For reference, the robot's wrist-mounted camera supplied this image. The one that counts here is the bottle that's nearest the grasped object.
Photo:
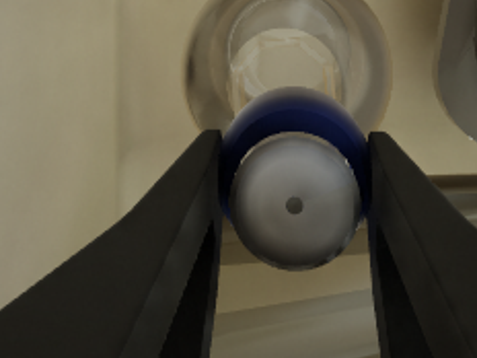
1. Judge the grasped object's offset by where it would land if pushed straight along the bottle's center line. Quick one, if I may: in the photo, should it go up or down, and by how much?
Up, 11.6 mm
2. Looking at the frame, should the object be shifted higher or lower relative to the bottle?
Higher
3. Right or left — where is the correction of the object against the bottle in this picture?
Left
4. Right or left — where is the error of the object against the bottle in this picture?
Right
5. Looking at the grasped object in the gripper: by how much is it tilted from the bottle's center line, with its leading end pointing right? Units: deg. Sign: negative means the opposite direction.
0.3
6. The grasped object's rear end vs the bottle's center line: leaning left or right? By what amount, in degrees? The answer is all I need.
0.3° left
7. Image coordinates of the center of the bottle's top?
[283, 91]
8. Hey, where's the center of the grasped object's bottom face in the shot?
[294, 158]
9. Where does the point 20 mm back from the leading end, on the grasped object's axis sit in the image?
[294, 186]
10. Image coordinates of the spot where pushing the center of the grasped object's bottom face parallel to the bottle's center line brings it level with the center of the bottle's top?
[294, 153]
